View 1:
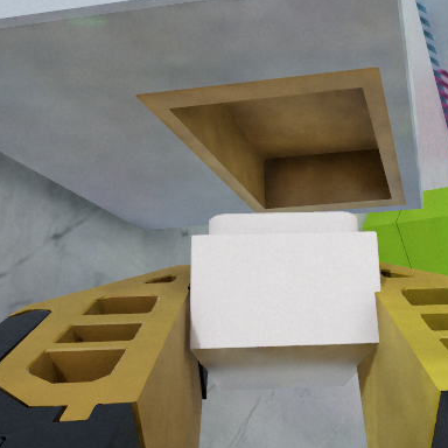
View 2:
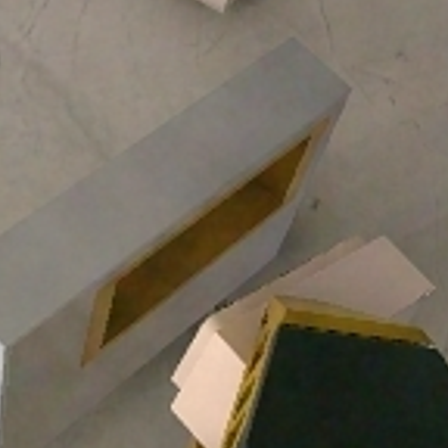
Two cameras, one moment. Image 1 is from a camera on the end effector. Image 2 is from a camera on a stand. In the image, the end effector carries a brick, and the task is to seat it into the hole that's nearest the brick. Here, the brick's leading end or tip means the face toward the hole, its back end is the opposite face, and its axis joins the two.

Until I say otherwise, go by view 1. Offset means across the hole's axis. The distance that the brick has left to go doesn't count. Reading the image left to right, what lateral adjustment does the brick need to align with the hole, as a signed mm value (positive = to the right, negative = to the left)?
+5 mm
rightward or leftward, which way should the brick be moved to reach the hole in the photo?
rightward
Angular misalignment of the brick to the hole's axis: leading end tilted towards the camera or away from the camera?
Away
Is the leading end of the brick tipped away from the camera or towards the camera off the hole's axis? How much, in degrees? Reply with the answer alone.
Away, 5.0 deg
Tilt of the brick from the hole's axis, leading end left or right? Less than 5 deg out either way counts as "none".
none
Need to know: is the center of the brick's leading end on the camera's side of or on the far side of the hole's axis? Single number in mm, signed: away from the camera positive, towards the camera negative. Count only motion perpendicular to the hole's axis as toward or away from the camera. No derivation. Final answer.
+3
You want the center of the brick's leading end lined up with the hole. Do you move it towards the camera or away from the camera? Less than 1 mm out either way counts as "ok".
Towards
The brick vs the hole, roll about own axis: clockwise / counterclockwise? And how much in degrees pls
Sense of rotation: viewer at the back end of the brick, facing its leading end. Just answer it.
Clockwise, 14.2 deg
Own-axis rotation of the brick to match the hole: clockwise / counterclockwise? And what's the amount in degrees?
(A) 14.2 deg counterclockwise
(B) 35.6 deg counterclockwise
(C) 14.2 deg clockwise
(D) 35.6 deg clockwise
A
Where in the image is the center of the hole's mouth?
x=302, y=162
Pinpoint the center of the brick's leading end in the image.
x=281, y=260
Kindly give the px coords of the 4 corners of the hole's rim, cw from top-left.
x=168, y=108, x=362, y=87, x=391, y=198, x=264, y=209
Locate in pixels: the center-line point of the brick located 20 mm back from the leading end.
x=284, y=352
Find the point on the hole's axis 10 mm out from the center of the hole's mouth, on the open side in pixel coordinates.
x=303, y=206
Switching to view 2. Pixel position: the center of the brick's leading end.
x=268, y=303
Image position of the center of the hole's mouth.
x=208, y=239
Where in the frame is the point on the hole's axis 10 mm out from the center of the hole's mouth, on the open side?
x=236, y=266
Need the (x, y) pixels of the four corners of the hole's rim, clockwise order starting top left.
x=116, y=281, x=313, y=132, x=281, y=205, x=100, y=349
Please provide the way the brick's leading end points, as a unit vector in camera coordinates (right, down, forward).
[-0.67, -0.70, 0.25]
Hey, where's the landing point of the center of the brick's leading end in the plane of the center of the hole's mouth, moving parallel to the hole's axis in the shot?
x=208, y=246
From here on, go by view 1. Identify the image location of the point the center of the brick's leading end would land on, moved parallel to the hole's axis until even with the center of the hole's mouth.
x=280, y=167
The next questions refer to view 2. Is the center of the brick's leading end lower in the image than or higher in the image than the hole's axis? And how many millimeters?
Lower, 1 mm
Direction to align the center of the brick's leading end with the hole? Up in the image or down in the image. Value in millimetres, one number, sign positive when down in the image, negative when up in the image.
-1
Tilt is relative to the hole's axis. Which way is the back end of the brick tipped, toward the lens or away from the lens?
Toward the lens
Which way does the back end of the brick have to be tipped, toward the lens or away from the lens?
Away from the lens
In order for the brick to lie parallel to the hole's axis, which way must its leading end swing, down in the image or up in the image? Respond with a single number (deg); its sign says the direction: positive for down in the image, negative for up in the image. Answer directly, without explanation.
+3.3
